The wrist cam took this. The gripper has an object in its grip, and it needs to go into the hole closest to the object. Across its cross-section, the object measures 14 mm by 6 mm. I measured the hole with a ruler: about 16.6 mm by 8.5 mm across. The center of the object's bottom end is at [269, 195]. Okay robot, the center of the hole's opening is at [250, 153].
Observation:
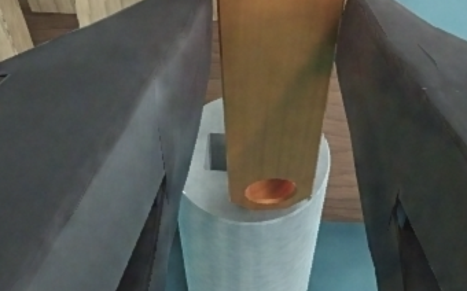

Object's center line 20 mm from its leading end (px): [271, 133]
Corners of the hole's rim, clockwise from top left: [207, 132], [295, 137], [294, 174], [203, 170]
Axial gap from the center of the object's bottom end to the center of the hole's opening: 0.5 mm
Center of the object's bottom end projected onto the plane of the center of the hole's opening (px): [268, 196]
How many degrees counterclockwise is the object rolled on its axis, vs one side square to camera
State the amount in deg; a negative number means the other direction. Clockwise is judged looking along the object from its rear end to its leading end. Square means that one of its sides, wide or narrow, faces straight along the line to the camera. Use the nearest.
7.0
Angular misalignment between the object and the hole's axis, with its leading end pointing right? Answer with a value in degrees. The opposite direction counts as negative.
0.6
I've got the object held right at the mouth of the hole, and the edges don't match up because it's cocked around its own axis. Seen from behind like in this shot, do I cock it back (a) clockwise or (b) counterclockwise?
a
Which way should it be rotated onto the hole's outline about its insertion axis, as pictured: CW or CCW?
CW
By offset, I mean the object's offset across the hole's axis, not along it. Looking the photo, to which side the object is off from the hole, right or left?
Right
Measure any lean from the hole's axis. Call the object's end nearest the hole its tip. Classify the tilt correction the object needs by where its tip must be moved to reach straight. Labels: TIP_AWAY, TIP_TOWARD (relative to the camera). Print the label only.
TIP_TOWARD
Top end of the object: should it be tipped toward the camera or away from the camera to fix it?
away
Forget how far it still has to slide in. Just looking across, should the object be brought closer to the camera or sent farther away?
farther away
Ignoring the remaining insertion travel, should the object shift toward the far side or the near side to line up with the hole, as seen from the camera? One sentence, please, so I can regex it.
It should shift toward the far side.
